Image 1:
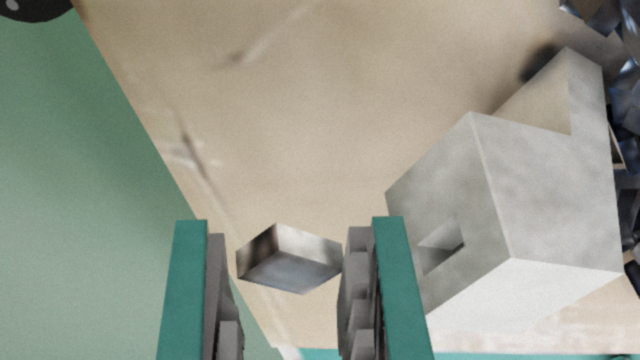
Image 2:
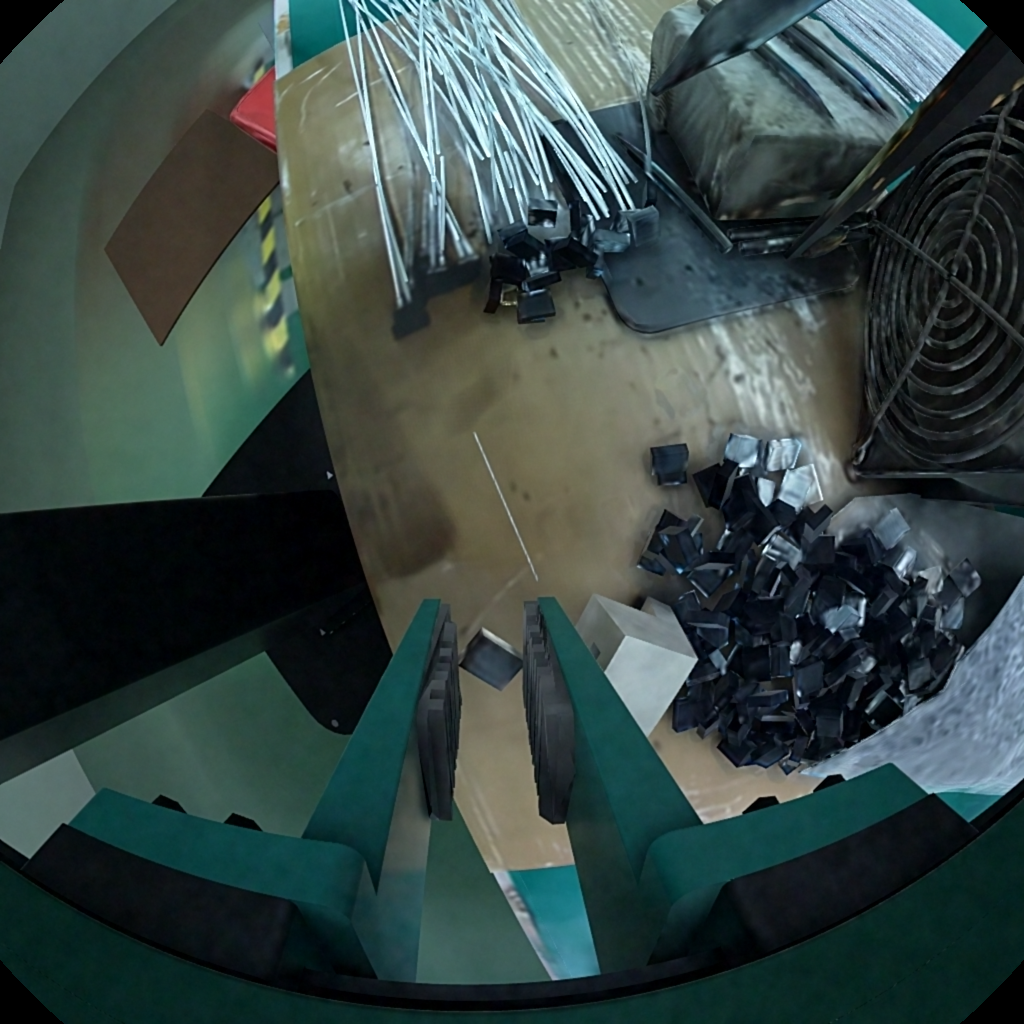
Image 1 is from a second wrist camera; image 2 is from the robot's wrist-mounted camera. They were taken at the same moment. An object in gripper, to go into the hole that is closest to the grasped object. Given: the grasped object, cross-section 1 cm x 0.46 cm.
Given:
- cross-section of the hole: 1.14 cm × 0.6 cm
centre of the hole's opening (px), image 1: (439, 245)
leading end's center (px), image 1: (322, 269)
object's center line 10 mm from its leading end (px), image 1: (272, 255)
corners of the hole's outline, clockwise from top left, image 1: (416, 245), (456, 212), (464, 245), (423, 276)
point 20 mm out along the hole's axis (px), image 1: (334, 231)
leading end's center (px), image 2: (512, 672)
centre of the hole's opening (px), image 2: (586, 664)
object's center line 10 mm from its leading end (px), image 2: (480, 652)
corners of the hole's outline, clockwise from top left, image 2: (593, 641), (600, 652), (579, 688), (574, 676)
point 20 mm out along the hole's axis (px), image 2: (518, 642)
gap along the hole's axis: 18.9 mm
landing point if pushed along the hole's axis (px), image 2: (577, 692)
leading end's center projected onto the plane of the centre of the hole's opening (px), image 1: (419, 280)
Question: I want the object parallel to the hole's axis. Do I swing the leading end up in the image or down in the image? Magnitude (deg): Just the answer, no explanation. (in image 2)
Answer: up, 13°
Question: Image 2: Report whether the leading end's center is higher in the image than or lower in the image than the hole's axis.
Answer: lower
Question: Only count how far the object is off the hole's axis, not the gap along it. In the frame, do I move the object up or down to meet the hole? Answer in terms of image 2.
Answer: up
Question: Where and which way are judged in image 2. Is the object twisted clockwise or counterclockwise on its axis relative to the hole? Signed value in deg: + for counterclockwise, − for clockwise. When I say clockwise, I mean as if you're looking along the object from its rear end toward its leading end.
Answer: +1
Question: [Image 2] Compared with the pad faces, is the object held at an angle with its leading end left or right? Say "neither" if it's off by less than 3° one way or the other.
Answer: right
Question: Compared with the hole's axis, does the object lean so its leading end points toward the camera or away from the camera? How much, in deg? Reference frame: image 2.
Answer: away, 5°
